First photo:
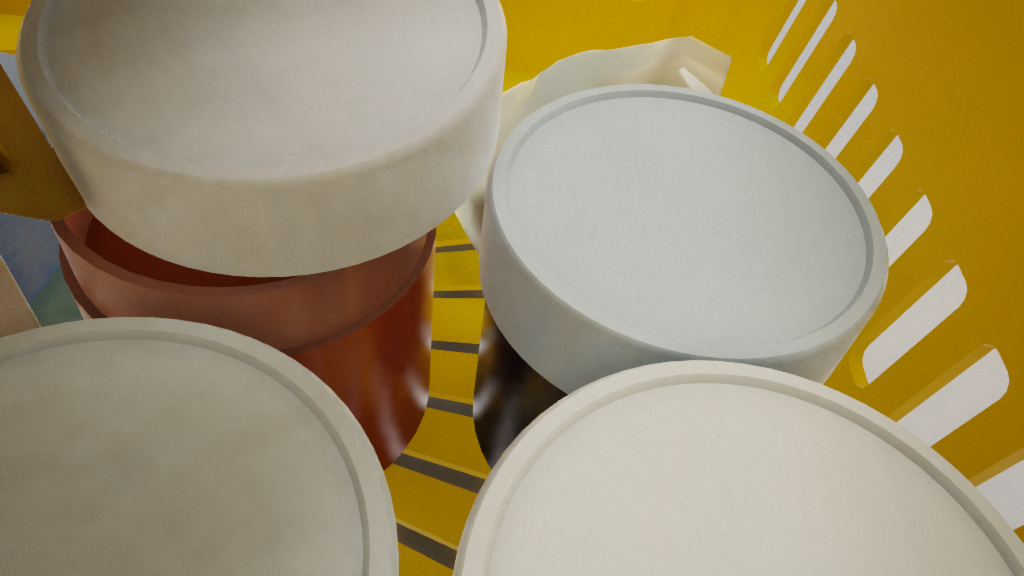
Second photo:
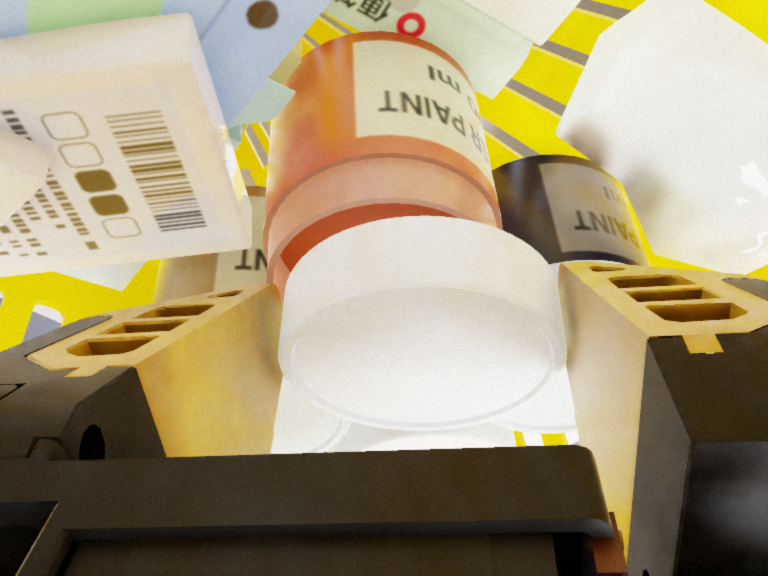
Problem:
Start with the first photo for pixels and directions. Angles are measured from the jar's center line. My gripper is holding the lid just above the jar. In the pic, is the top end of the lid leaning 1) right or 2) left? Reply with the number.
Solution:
2

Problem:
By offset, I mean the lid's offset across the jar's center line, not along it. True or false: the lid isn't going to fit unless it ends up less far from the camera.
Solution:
True

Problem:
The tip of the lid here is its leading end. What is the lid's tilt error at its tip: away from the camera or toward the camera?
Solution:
The tip is off by 4° away from the camera.

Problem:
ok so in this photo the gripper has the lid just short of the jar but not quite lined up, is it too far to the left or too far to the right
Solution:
too far to the right

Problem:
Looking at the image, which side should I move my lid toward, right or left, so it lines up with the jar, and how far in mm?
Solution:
Left, 6.5 mm

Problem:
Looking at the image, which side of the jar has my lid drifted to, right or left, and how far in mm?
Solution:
Right, 6.5 mm
